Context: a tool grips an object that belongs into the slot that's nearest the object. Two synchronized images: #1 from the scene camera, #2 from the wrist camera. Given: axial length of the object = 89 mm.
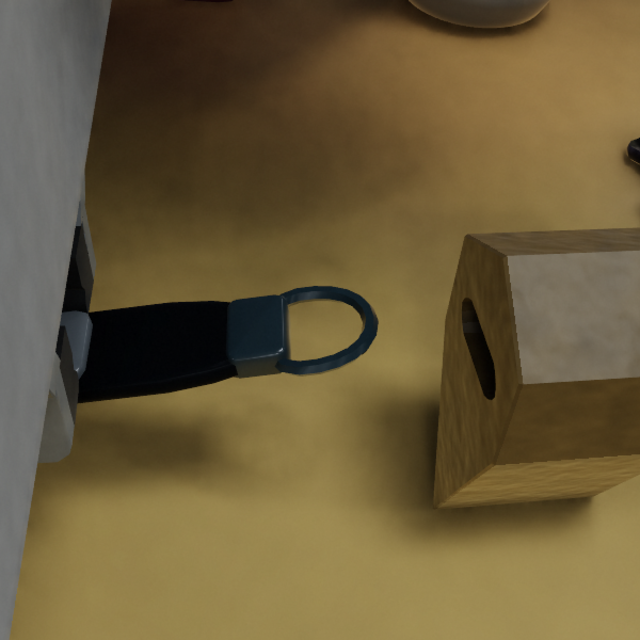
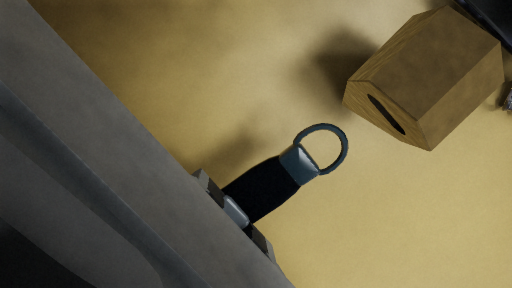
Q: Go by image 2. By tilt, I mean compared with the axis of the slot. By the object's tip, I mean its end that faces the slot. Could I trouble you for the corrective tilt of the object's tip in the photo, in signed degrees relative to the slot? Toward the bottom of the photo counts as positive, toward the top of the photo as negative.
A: -10°
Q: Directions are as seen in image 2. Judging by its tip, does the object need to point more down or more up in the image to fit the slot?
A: up
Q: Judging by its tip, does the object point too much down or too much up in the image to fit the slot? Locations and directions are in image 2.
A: down
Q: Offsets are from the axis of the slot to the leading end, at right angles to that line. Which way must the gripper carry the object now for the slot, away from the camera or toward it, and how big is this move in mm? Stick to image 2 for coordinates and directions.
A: Away from the camera, 3.2 mm.
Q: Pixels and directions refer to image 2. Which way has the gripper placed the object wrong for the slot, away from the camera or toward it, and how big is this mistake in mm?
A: Toward the camera, 3.2 mm.
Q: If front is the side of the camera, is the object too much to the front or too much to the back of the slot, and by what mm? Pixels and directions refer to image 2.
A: Too much to the front, 3.2 mm.
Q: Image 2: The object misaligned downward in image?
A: No
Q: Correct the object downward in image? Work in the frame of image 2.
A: Yes
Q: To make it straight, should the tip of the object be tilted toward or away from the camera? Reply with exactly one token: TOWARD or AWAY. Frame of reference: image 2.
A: AWAY
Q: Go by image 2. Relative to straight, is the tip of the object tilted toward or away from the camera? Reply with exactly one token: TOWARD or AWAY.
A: TOWARD
